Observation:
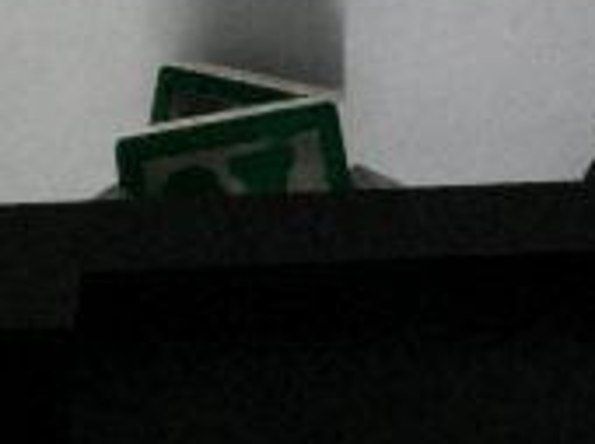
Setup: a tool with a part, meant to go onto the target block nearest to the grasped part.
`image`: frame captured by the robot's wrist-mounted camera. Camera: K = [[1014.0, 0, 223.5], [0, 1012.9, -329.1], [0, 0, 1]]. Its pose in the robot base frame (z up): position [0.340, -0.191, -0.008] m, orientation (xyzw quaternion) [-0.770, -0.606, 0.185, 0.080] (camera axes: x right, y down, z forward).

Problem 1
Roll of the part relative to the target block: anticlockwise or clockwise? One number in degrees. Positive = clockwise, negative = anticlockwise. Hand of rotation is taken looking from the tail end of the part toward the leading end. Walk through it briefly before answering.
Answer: Across its leading end, its midline runs from (143, 233) to (336, 197)
Matched to the target block, that would run from (144, 194) to (337, 236)
So it's rolled about 20° anticlockwise
So: -20

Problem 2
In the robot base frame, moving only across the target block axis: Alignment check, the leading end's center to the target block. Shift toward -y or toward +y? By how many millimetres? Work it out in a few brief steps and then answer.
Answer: Move to the right ≈ -3.0 mm, along [0.20, 0.98, 0.00]
Move toward the bottom of the picture ≈ -4.5 mm, along [0.98, -0.20, 0.00]
y: -3.0 × 0.98 + -4.5 × -0.2 = -2.0 mm
So: -y, 2.0 mm

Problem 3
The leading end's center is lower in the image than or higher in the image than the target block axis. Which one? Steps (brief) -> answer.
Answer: Leading end at (240, 215), target block at (227, 178)
Gap along the axis ≈ 5.2 mm
Pushed straight on, it lands at (246, 210)
Its miss has a component of 31.5 px toward the bottom of the picture
Scale that way ≈ 6.98 px/mm
Offset = 31.5 / 6.98 = 4.5 mm
So: lower

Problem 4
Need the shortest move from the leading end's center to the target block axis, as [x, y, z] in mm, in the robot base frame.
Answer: [-5.0, -2.0, 0.0]

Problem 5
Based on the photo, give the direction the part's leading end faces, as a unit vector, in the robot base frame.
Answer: [-0.02, -0.19, -0.98]
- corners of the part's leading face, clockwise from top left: (130, 128), (317, 95), (356, 308), (156, 346)
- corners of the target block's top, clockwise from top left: (158, 62), (333, 100), (303, 307), (119, 258)
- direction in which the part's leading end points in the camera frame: [0.00, 0.37, 0.93]
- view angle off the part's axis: 7°
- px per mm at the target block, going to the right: 6.1
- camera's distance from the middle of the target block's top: 18.3 cm
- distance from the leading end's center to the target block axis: 5.4 mm
